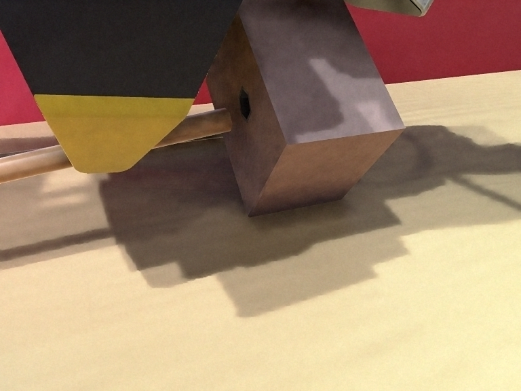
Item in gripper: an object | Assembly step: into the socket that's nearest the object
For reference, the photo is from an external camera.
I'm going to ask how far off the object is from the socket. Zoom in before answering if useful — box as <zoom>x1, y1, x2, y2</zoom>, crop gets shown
<zoom>150, 80, 260, 190</zoom>
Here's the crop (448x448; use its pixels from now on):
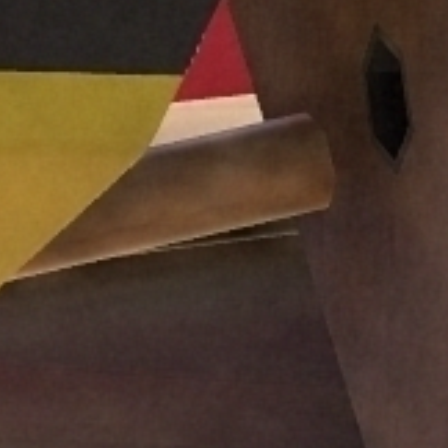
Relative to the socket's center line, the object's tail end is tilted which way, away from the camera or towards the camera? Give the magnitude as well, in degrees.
towards, 2°
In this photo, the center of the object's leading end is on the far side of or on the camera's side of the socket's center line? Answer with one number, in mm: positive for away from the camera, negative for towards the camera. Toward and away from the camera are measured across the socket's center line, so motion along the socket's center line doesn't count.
4
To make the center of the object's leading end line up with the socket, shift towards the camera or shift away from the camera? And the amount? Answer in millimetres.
towards, 4 mm
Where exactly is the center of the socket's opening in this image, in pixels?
(386, 99)
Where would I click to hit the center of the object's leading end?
(317, 159)
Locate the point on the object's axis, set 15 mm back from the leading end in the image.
(139, 200)
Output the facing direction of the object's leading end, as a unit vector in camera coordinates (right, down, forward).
[0.90, -0.27, 0.35]
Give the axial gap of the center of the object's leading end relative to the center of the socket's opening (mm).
5 mm
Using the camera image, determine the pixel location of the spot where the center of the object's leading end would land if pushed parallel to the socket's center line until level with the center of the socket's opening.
(374, 153)
